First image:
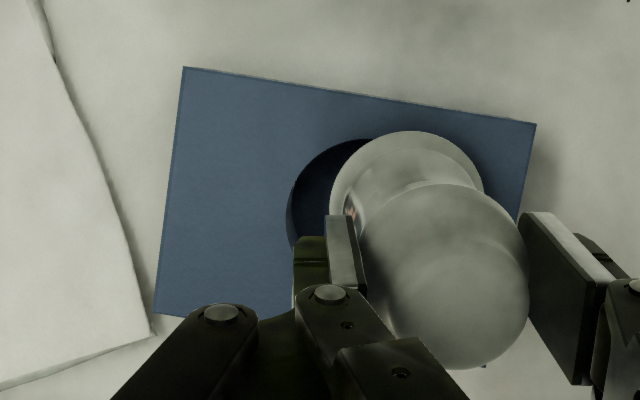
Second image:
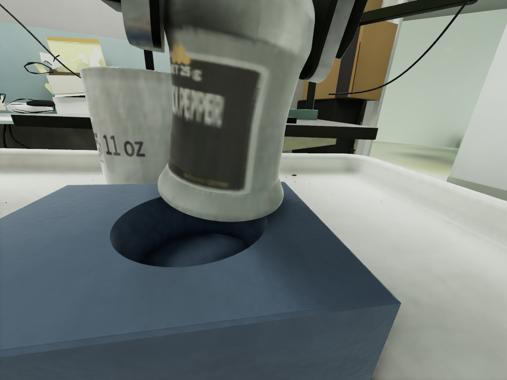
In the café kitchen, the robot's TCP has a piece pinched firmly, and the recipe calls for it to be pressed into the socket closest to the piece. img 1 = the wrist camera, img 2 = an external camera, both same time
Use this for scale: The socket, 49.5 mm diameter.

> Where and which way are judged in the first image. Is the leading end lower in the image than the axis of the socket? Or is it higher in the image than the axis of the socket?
Higher

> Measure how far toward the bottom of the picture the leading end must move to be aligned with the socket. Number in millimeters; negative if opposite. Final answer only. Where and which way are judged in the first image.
5.8

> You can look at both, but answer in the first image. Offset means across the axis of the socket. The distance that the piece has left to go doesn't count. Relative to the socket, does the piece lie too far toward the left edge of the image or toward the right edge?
It lies too far toward the right edge.

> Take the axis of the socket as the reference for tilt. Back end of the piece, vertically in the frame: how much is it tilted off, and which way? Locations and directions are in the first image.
7.6°, down

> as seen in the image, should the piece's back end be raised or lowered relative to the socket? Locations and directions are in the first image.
it should be raised.
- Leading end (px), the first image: [406, 206]
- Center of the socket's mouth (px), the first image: [367, 220]
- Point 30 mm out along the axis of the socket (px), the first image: [370, 242]
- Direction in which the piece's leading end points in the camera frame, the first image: [-0.04, -0.29, 0.96]
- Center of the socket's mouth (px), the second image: [195, 216]
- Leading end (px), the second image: [223, 187]
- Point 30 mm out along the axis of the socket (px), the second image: [189, 126]
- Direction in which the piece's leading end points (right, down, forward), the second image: [-0.16, 0.88, 0.44]
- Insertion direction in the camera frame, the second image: [-0.04, 0.93, 0.35]
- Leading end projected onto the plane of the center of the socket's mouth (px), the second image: [223, 206]
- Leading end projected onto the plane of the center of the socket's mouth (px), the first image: [404, 201]

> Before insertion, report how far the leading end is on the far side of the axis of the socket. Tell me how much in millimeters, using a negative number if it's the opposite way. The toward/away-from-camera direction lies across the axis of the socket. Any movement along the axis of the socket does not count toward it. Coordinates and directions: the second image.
7.1

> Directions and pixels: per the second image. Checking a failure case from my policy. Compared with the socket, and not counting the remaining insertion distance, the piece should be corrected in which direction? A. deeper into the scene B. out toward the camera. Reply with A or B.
B
